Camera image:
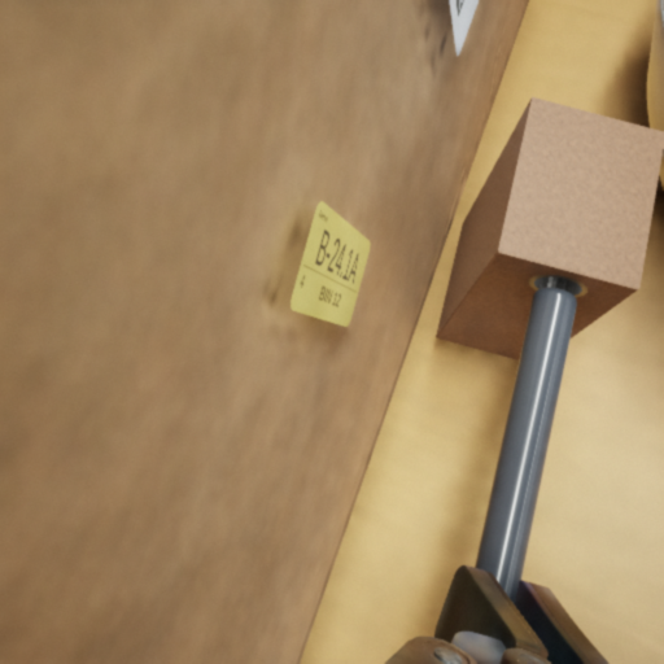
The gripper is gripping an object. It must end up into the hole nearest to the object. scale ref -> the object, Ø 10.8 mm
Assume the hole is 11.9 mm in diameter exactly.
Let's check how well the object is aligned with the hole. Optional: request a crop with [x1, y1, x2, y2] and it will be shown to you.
[454, 240, 664, 450]
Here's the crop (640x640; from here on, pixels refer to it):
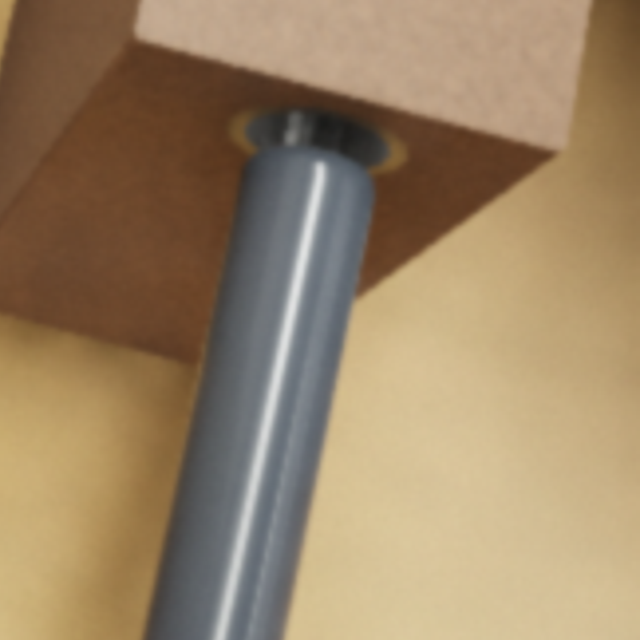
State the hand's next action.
It's lined up and straight, so push it straight in.
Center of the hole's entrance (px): (316, 142)
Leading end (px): (311, 162)
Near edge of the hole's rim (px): (322, 114)
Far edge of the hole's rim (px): (311, 168)
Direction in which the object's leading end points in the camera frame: [0.26, -0.94, 0.23]
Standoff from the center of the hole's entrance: 1.9 mm
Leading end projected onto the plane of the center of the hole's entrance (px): (315, 142)
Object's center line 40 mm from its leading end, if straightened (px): (220, 626)
